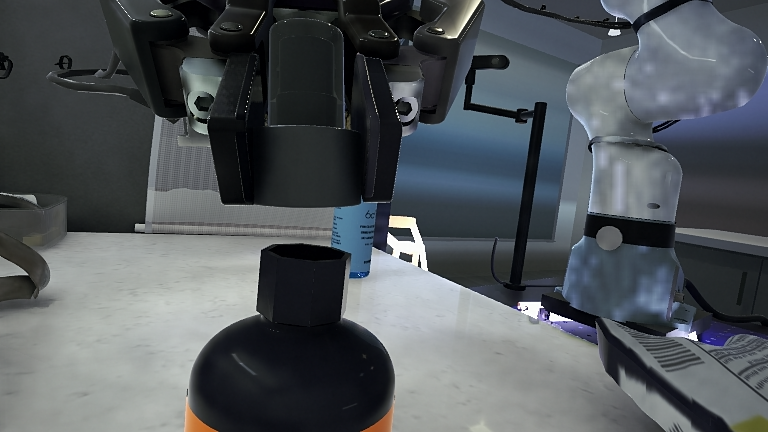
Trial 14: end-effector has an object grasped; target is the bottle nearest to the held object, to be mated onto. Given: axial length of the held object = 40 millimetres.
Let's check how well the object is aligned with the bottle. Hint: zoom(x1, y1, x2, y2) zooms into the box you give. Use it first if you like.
zoom(130, 0, 530, 400)
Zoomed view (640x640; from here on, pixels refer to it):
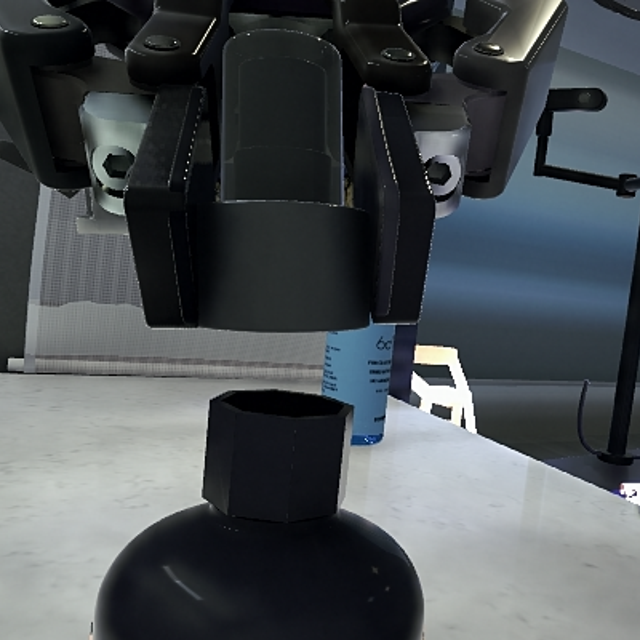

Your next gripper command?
Swing the object's upper end 5° right, pivoting on its bottom. Shift the object 1 mm right and 5 mm towards the camera. Then guide it straight on.
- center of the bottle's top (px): [283, 402]
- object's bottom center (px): [283, 326]
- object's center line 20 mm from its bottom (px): [283, 190]
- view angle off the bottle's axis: 78°
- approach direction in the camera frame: [-0.11, 0.99, 0.10]
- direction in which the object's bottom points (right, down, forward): [-0.02, 1.00, 0.10]

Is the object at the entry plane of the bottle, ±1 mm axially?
no
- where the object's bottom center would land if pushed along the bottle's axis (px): [276, 396]
